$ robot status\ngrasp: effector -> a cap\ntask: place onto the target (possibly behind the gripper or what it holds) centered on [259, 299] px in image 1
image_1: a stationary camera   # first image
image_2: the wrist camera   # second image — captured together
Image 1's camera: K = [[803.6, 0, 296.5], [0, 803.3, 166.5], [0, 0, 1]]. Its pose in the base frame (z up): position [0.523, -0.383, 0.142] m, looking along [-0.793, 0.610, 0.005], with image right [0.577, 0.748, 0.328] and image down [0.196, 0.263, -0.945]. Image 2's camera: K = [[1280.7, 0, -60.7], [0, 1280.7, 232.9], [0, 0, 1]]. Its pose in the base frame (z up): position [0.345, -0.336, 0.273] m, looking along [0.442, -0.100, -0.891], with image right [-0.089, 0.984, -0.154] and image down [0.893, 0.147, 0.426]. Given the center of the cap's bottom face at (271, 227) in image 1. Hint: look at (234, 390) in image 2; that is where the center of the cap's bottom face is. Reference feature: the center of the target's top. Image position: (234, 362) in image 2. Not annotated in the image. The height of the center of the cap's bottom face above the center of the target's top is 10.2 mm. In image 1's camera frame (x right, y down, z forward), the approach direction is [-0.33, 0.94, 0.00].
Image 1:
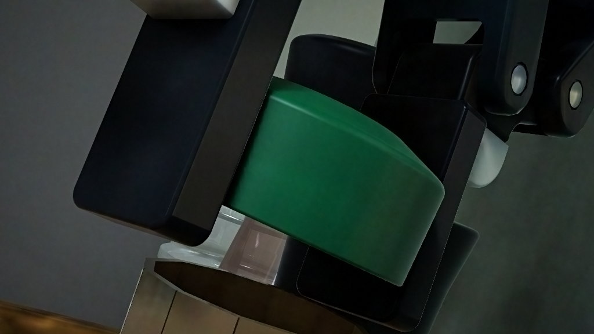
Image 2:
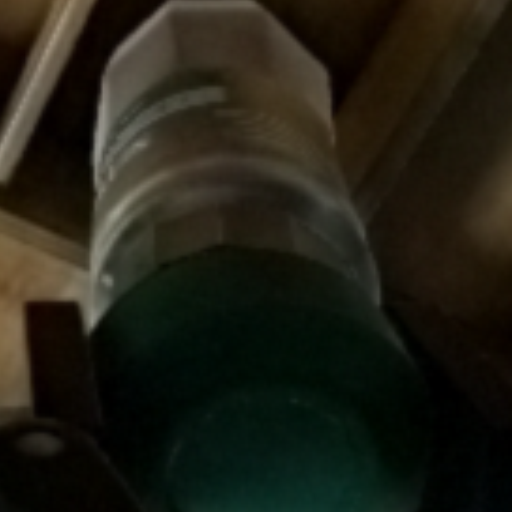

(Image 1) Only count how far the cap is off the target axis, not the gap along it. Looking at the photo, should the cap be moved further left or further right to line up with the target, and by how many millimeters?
Further right, 1.8 mm

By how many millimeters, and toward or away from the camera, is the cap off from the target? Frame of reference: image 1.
0.9 mm away from the camera.

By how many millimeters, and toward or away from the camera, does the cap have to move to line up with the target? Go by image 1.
0.9 mm toward the camera.

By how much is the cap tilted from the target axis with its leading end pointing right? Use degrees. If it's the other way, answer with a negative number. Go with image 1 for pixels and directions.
-6

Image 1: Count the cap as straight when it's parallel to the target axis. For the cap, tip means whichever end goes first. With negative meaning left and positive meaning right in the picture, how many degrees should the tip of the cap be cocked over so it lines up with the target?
6°

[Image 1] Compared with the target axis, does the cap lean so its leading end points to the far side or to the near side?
Near side
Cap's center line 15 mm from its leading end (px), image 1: (314, 133)
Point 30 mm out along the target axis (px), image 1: (328, 101)
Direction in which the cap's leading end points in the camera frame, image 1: [-0.42, 0.90, -0.08]
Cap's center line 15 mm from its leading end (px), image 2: (257, 462)
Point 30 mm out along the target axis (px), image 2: (248, 500)
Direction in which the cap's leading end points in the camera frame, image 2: [0.03, -0.44, 0.90]
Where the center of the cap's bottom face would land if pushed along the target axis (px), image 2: (230, 349)
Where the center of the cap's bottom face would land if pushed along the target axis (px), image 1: (248, 294)

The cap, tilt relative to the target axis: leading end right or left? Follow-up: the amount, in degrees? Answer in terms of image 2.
Left, 7°

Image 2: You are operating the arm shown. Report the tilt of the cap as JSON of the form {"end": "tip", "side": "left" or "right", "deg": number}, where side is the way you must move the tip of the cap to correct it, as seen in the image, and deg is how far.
{"end": "tip", "side": "right", "deg": 7}
